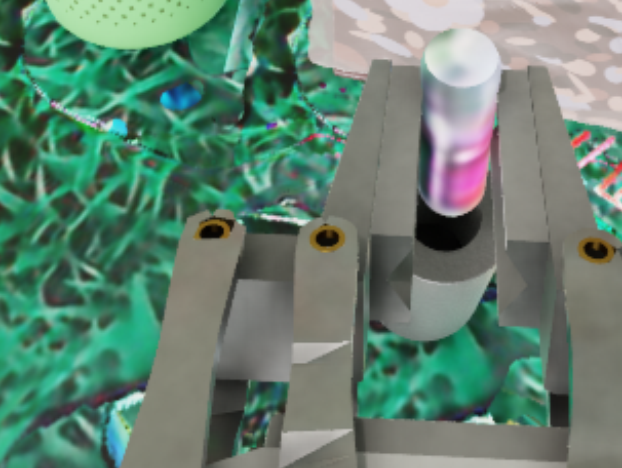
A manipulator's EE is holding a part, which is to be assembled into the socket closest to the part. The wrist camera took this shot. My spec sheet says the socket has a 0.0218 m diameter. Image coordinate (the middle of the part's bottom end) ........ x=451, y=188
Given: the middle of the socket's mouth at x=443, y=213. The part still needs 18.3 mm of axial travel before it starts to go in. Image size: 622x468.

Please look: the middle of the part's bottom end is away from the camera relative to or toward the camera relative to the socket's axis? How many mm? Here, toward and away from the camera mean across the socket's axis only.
1 mm toward
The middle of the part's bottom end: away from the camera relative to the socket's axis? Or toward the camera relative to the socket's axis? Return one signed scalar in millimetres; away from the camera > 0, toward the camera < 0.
-1
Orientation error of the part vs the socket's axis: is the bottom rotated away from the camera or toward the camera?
toward
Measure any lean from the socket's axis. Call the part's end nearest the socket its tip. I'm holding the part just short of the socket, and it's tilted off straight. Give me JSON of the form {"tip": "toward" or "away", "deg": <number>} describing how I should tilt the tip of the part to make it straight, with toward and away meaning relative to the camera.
{"tip": "away", "deg": 3}
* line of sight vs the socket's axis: 23 degrees
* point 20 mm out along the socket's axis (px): x=453, y=184
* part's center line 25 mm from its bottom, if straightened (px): x=464, y=146
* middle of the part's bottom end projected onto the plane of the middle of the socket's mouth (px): x=442, y=214
